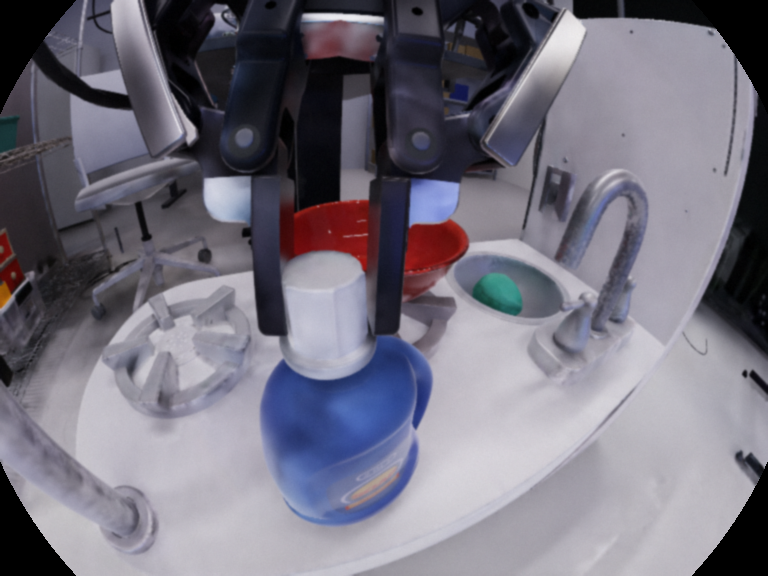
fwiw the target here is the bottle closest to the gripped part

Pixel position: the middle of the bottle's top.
(337, 358)
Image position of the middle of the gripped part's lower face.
(328, 344)
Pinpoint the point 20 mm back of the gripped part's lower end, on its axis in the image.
(321, 281)
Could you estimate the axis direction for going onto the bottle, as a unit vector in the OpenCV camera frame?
[-0.06, 0.84, 0.54]
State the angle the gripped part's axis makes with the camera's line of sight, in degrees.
46°
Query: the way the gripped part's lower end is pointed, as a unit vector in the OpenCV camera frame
[-0.03, 0.84, 0.54]
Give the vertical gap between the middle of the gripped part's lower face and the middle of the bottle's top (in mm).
4.4 mm
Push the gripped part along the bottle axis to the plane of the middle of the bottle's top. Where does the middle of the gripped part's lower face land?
(329, 355)
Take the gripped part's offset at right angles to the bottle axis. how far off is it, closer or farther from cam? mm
farther, 1.6 mm
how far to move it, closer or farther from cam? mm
closer, 1.6 mm
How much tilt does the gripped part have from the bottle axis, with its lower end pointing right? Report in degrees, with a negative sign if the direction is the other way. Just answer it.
1
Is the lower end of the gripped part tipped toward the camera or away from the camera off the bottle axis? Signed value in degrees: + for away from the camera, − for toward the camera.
0
